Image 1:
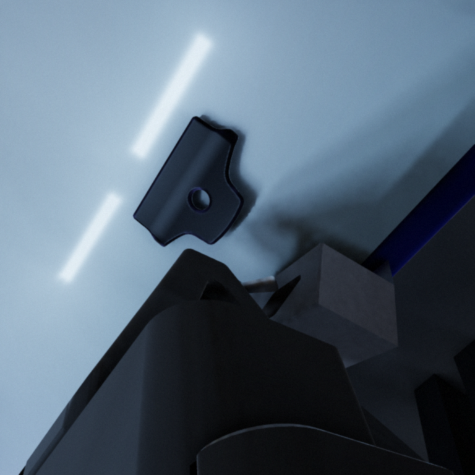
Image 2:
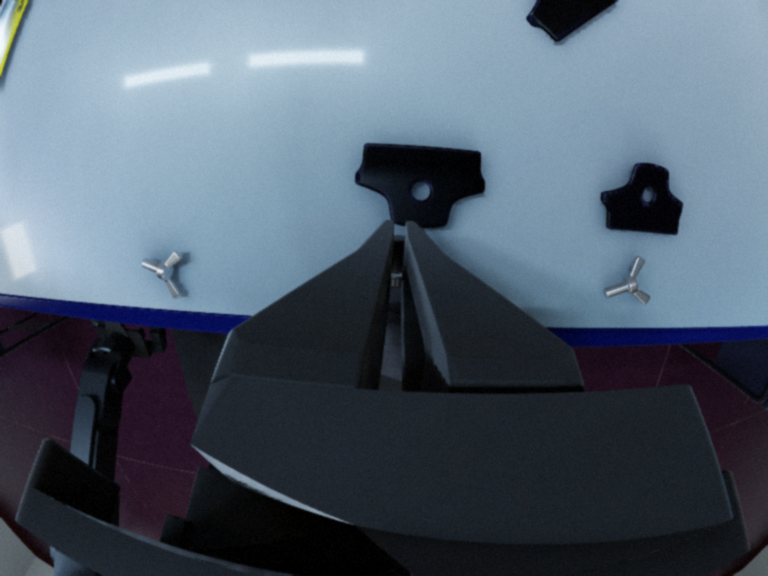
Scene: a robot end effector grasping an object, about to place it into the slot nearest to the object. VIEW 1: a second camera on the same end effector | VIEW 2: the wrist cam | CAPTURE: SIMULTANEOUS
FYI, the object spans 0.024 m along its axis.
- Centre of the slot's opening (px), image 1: (274, 303)
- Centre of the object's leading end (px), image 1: (259, 307)
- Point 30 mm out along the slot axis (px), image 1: (185, 257)
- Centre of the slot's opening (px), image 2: (412, 309)
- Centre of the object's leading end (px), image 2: (394, 299)
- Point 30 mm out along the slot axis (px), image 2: (419, 231)
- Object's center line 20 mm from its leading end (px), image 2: (397, 248)
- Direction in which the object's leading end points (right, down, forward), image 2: [-0.04, 0.82, 0.57]
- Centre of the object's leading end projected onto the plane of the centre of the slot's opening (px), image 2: (394, 301)
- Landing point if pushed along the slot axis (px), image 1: (261, 308)
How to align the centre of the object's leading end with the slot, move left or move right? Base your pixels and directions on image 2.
Right
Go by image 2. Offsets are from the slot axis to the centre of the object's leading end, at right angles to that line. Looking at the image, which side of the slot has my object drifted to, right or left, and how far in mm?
Left, 6 mm
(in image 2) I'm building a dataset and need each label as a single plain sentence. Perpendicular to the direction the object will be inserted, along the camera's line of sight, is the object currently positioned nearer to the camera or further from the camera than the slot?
It is positioned further from the camera.
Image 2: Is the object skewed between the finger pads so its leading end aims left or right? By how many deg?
0°
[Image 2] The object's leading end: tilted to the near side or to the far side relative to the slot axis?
Near side
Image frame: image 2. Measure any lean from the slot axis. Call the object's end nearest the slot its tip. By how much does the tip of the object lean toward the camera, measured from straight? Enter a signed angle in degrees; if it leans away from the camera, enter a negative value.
3°
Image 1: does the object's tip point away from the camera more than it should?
no
